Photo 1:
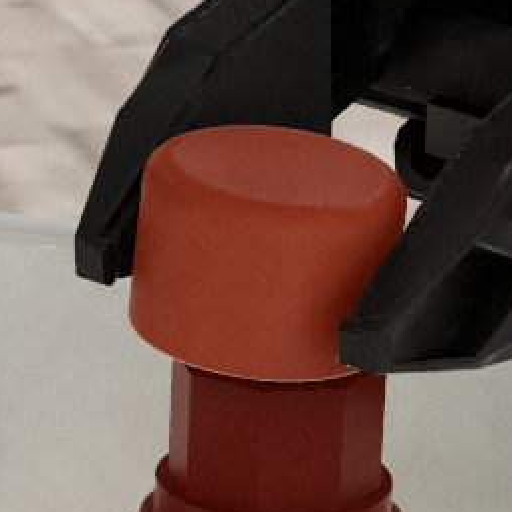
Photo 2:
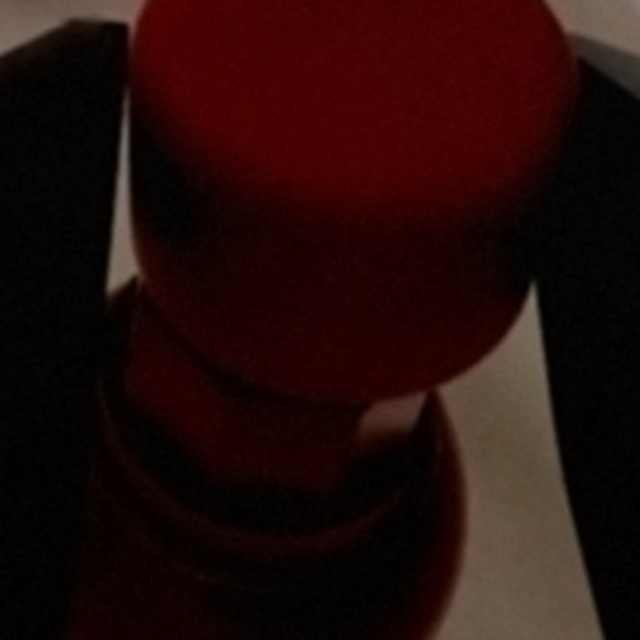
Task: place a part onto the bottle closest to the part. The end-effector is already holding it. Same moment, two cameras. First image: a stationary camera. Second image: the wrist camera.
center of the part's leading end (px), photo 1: (257, 328)
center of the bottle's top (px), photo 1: (277, 355)
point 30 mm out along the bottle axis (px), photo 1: (289, 108)
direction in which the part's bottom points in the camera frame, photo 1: [-0.10, 0.91, 0.41]
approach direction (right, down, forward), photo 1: [-0.03, 0.93, 0.36]
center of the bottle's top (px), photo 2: (296, 261)
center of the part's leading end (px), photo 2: (329, 221)
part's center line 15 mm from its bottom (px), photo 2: (347, 89)
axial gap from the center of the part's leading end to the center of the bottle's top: 3 mm
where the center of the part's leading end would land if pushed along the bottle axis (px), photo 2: (322, 247)
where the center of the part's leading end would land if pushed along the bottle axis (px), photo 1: (256, 355)
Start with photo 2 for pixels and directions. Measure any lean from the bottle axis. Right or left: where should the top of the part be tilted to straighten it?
right
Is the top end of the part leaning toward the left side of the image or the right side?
Left side
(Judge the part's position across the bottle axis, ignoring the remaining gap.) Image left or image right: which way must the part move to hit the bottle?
Image left
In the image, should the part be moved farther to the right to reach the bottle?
No
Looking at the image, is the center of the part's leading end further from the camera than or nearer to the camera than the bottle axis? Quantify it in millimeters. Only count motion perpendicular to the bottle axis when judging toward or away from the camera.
2 mm further
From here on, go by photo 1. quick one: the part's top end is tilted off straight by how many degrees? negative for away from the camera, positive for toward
+3°
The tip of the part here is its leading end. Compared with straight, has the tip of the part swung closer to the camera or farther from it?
farther
